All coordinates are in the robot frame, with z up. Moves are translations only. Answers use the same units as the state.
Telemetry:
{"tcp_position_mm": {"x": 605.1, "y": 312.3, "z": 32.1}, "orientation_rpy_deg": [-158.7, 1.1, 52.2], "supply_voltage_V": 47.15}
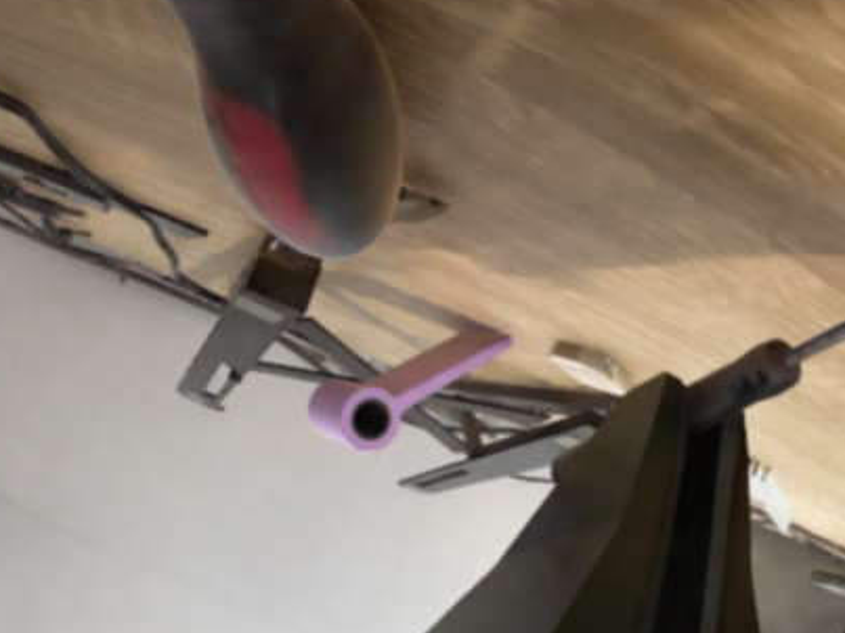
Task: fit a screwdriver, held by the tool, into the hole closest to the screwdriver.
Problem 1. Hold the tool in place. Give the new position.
{"x": 605.1, "y": 312.3, "z": 32.1}
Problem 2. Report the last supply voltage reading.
47.15 V
